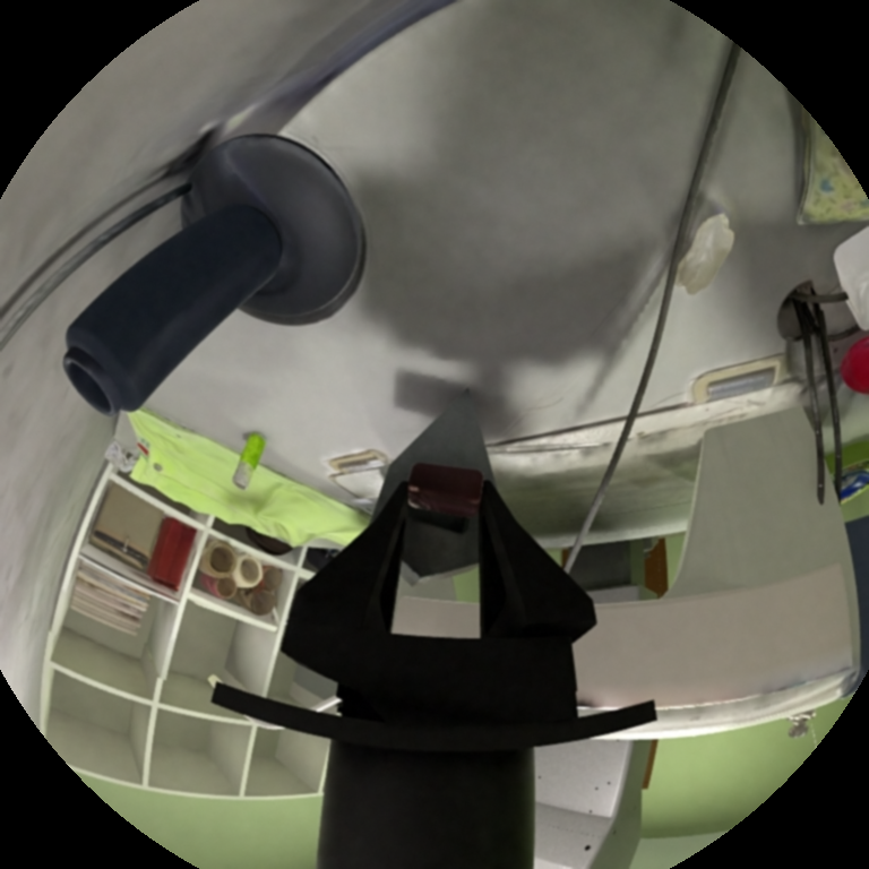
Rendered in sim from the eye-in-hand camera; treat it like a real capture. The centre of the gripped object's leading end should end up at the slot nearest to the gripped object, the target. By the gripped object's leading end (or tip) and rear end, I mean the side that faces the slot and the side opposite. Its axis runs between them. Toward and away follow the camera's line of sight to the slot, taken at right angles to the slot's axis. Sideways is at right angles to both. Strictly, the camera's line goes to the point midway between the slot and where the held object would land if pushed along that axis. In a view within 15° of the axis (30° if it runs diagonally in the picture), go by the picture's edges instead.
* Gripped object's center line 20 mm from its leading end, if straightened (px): (454, 482)
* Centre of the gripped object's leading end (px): (444, 499)
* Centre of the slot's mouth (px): (437, 511)
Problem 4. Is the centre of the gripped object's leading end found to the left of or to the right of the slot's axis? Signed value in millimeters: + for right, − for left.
0.0
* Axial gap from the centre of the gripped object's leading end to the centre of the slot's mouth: 16.4 mm
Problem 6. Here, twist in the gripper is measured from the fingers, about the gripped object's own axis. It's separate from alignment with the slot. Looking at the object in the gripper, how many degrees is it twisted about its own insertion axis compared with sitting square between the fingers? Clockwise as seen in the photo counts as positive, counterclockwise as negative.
9°
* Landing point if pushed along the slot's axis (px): (438, 511)
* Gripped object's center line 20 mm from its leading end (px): (440, 481)
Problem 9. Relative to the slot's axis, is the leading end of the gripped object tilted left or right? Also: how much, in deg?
Right, 15°
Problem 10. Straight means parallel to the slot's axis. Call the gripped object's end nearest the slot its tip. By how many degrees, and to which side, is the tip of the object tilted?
15° to the right
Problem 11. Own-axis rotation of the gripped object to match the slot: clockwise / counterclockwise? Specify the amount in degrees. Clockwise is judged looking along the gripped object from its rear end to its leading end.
Clockwise, 1°
